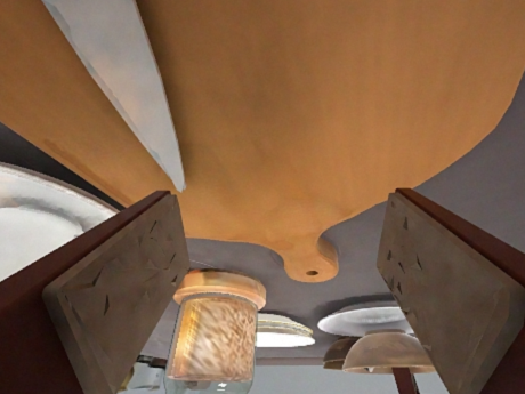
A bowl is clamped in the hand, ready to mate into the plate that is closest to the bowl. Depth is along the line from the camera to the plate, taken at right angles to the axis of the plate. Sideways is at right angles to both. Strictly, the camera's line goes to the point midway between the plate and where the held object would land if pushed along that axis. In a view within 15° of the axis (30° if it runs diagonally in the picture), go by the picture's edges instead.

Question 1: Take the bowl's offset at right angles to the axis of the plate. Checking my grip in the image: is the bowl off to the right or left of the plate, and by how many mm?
Right, 5 mm
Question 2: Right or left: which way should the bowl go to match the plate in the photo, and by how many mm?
Left, 5 mm
